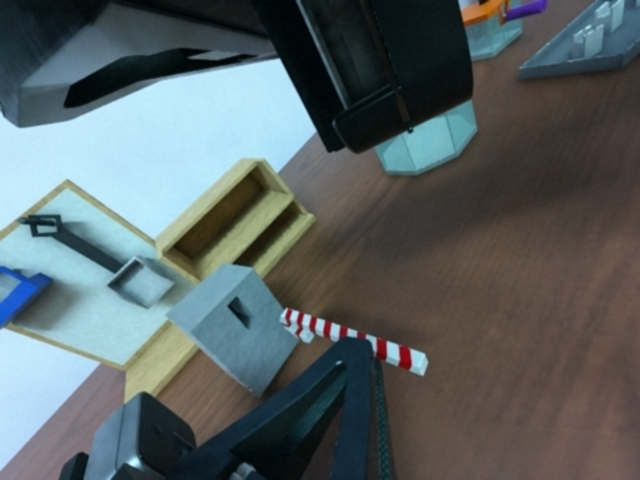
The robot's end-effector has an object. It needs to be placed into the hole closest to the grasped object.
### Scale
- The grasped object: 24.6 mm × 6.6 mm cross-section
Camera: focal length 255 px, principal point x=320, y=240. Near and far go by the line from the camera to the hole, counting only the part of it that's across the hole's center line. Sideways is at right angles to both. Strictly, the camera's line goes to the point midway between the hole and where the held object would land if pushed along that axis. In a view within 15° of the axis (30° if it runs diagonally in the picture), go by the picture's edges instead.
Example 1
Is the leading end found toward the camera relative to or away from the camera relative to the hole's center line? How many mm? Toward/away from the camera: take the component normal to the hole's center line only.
away, 12 mm

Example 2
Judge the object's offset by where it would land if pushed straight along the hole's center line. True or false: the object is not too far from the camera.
False
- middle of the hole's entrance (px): x=242, y=313
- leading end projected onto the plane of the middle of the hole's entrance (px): x=258, y=310

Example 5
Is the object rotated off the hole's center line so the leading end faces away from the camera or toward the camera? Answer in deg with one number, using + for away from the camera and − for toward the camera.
1
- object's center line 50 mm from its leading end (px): x=341, y=342

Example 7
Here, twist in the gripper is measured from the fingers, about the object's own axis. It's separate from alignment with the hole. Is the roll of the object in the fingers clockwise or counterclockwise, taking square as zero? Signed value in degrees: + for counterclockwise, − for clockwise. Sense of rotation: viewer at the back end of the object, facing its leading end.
1
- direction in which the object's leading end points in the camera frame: [-0.71, -0.02, 0.70]

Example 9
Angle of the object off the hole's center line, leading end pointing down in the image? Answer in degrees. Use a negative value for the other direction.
-1

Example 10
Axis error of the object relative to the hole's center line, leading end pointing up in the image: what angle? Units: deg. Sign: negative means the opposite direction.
1
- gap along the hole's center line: 33 mm
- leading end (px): x=285, y=320
